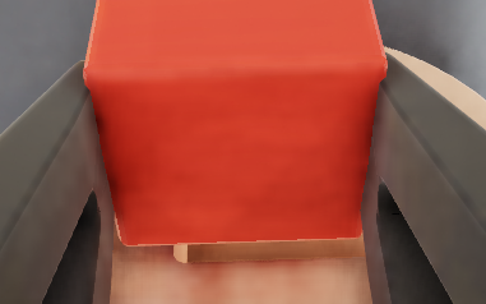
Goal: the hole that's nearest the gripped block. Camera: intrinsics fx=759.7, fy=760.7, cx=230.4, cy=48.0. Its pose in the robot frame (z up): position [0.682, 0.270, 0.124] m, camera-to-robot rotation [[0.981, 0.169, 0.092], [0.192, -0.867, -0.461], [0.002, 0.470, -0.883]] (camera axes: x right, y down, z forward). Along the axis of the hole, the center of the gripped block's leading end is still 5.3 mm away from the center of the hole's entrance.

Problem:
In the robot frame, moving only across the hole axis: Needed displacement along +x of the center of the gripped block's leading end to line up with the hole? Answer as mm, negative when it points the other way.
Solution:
7
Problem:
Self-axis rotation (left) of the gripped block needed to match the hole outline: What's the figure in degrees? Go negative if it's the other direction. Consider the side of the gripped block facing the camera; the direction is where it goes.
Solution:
0
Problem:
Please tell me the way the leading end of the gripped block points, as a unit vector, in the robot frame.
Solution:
[0.22, -0.95, -0.23]
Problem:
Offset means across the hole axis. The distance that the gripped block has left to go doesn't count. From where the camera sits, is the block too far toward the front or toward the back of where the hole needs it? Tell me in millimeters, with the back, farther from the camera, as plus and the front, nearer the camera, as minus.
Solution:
-3 mm
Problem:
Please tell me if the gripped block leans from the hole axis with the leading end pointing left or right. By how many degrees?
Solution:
0°
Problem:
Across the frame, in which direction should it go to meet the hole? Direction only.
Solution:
right
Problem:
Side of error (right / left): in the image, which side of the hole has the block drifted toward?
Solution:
Left
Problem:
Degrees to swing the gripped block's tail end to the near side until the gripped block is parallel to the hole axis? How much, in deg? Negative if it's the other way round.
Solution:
1
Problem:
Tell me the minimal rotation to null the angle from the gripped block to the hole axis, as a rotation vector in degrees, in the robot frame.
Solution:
[1, 0, 0]
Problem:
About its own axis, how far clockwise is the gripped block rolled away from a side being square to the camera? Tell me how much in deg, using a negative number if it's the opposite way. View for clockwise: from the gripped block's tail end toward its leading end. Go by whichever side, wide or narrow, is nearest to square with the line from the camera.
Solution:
0
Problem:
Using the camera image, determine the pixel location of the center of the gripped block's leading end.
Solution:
(240, 197)
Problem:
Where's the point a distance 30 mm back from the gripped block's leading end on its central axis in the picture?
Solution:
(233, 18)
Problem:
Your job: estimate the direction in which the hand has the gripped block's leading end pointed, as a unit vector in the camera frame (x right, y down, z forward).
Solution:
[0.03, 0.75, 0.66]
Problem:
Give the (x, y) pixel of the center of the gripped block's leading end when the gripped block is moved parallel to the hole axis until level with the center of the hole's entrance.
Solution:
(241, 221)
